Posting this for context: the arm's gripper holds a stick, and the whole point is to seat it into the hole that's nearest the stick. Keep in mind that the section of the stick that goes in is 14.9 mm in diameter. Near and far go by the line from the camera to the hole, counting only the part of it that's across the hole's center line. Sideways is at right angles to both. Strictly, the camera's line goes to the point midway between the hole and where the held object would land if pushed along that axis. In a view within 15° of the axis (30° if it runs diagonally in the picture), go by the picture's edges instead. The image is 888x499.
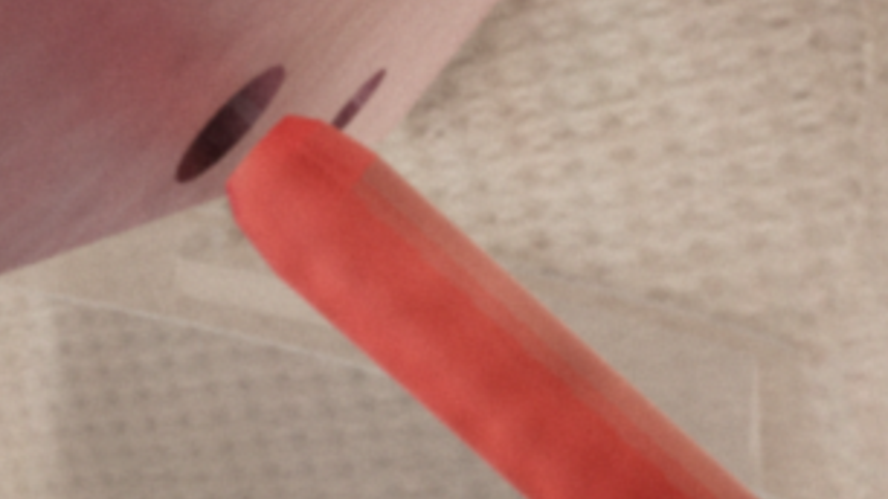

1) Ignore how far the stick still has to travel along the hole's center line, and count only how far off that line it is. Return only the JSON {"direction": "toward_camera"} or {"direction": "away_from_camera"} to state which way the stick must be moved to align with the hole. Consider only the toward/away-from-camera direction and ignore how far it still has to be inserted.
{"direction": "away_from_camera"}
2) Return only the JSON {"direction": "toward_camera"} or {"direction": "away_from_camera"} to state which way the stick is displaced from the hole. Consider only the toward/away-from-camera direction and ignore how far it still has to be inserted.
{"direction": "toward_camera"}
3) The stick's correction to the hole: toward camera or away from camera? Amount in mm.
Away from camera, 4 mm.
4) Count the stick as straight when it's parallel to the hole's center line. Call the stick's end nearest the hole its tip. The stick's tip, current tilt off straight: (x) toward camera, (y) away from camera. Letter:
x
